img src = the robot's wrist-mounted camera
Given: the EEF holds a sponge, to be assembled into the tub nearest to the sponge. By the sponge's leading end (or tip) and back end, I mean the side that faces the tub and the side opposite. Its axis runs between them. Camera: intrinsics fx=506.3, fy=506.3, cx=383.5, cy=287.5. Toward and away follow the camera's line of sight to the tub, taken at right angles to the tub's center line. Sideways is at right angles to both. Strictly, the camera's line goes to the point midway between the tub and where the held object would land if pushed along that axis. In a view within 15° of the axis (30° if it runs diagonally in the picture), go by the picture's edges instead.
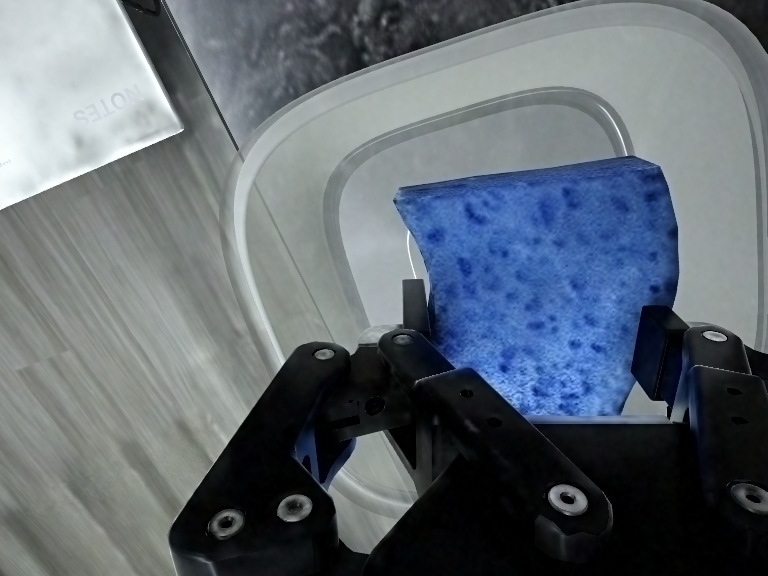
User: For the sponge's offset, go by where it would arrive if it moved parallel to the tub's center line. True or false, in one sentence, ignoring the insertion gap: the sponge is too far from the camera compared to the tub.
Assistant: True, it is too far from the camera.
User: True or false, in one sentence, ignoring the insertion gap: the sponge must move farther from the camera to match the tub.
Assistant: False, it must not move farther from the camera.
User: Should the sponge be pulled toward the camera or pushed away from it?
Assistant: pulled
